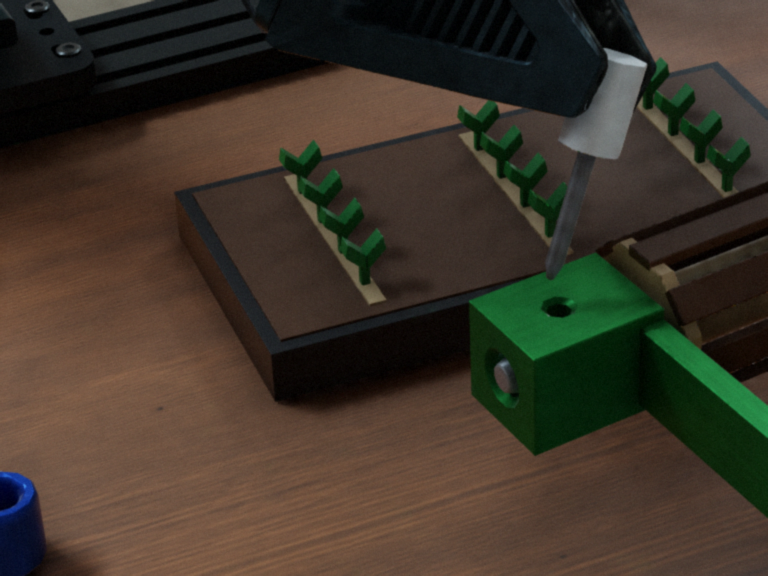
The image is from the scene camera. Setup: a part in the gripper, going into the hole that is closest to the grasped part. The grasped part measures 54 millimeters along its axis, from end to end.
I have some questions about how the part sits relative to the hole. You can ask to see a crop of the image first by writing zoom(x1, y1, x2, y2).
zoom(430, 150, 630, 350)
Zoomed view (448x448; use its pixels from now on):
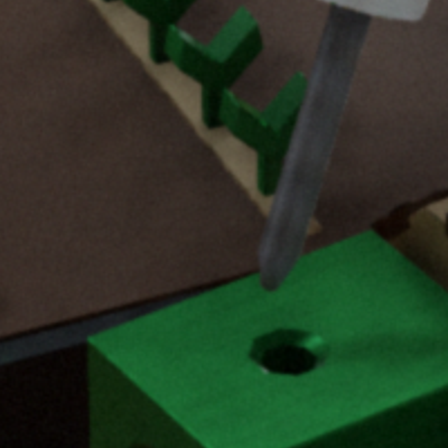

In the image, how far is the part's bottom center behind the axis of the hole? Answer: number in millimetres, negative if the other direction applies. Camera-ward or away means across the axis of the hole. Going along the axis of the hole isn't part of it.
+1.8

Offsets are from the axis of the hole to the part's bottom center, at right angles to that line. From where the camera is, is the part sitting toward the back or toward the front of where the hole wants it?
back

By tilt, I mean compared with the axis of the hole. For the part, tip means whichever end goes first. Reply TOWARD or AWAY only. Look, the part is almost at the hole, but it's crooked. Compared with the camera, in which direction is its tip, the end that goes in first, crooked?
TOWARD

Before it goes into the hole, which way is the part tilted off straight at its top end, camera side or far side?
Far side

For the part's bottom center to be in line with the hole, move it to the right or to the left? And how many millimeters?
2.2 mm right

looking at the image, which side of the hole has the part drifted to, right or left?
left

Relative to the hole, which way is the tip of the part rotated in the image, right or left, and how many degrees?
Left, 16 degrees

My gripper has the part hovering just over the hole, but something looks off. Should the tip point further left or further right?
Further right.
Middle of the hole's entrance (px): (289, 352)
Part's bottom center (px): (268, 289)
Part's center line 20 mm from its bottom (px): (322, 107)
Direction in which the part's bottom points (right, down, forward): [-0.26, 0.93, 0.28]
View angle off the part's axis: 75°
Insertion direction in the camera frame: [0.04, 0.82, 0.58]
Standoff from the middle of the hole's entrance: 6.6 mm
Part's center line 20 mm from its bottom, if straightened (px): (267, 127)
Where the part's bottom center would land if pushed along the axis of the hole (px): (268, 341)
